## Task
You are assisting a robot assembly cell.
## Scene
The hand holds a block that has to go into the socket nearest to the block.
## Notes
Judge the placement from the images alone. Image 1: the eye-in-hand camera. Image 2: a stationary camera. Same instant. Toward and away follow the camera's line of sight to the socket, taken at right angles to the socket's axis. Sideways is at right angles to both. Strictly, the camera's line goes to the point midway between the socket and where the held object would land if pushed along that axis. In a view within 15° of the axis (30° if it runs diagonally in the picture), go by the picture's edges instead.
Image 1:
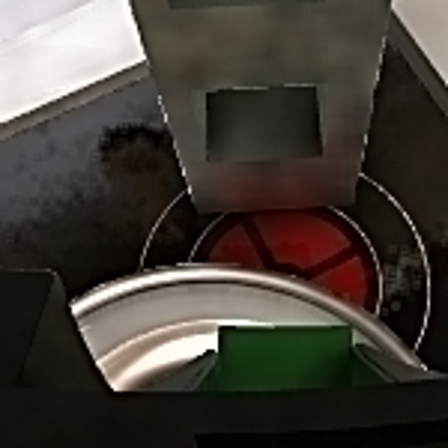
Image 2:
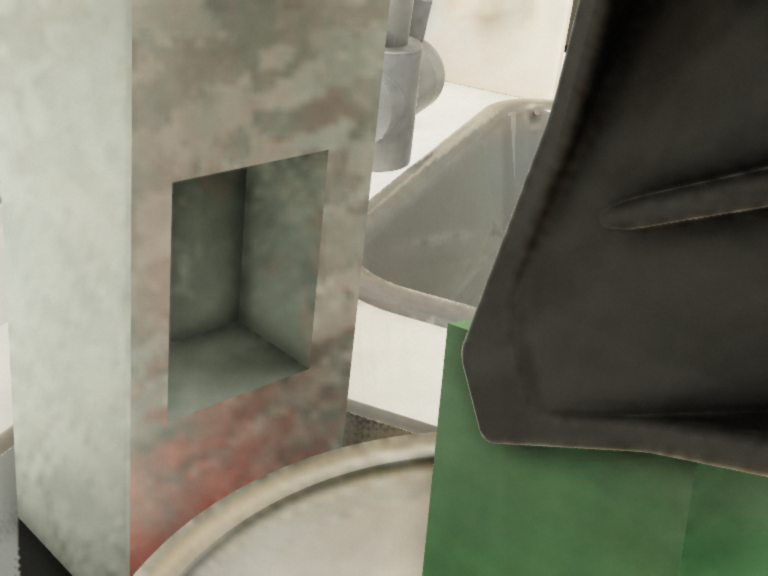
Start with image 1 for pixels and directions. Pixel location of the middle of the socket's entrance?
(262, 126)
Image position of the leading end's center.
(275, 356)
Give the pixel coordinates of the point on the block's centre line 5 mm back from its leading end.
(276, 377)
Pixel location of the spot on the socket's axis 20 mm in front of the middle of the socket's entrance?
(266, 202)
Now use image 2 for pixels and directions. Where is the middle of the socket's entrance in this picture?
(248, 285)
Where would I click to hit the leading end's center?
(500, 445)
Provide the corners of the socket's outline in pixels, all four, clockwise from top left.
(172, 182), (328, 149), (309, 368), (167, 422)
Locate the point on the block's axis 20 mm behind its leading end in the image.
(620, 498)
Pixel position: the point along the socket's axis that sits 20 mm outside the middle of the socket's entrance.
(324, 334)
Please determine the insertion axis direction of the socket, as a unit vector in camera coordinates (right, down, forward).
[-0.68, -0.39, 0.62]
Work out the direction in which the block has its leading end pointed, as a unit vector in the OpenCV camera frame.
[-0.68, -0.23, 0.70]
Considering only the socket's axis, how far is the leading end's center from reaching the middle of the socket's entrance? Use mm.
57.1 mm
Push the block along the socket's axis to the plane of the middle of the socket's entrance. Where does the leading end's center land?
(249, 284)
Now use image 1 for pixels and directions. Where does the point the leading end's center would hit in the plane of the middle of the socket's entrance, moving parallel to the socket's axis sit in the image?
(263, 126)
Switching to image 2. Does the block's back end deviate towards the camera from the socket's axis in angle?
Yes
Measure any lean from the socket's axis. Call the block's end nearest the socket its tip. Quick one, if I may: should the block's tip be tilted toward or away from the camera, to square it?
Toward
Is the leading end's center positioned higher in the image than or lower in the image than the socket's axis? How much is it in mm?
0.2 mm higher
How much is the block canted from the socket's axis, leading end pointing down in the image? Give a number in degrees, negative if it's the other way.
7.4
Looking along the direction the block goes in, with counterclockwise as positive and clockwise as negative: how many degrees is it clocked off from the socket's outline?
-7.8°
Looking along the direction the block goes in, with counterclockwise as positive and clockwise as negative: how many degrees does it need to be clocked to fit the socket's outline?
7.8°
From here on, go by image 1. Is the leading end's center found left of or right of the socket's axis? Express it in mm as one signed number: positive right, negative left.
0.2
